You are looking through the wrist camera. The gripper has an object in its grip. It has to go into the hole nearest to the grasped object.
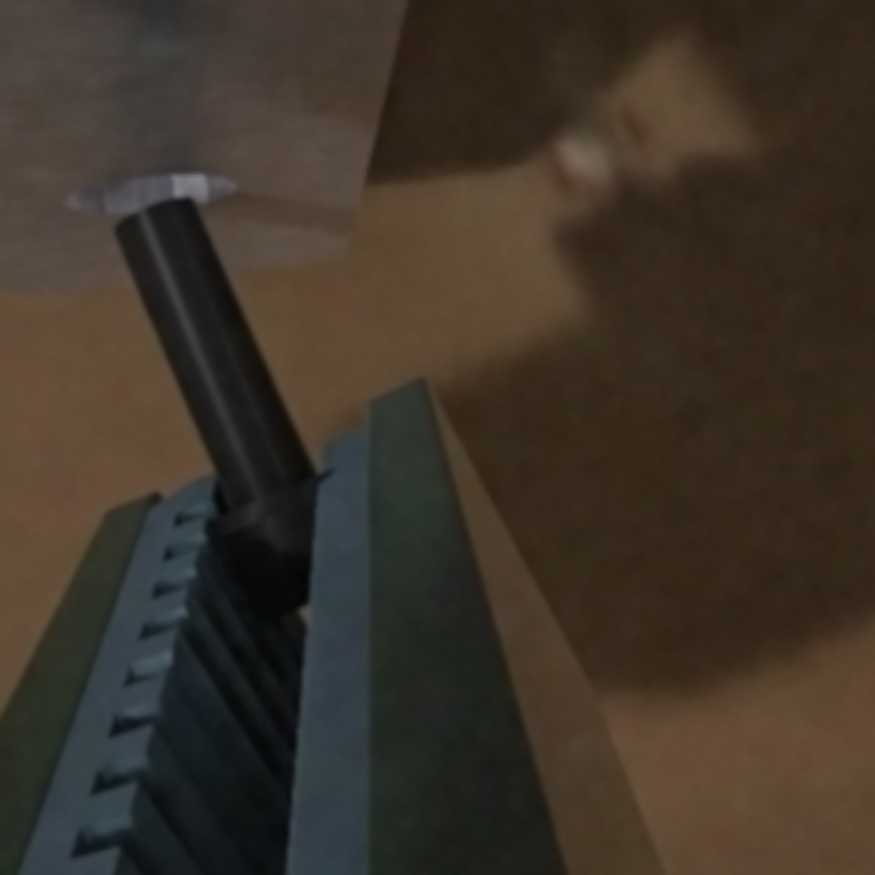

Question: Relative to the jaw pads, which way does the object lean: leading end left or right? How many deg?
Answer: Left, 0.8°
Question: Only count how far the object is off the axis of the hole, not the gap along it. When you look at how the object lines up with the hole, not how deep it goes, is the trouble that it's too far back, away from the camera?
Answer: No
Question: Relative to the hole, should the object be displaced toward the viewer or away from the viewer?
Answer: Away from the viewer
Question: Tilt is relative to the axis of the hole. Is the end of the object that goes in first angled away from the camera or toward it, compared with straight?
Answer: away
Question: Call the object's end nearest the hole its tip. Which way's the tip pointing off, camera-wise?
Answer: Away from the camera.
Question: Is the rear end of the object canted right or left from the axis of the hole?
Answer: Right
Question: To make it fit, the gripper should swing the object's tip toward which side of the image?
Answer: Right
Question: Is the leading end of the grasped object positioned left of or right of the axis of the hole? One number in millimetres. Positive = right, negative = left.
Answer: 0.1
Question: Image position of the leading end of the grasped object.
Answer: [153, 215]
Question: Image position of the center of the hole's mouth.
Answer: [150, 195]
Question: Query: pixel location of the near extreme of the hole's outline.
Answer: [148, 177]
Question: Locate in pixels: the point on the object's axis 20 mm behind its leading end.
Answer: [300, 545]
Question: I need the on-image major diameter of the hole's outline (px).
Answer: 173 px
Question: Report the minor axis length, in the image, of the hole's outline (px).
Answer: 34 px
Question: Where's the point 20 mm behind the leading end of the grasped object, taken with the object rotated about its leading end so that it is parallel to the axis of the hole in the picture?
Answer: [197, 571]
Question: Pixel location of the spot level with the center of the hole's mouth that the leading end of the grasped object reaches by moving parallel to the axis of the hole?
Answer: [150, 188]
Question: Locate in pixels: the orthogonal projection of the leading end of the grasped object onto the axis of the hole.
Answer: [153, 222]
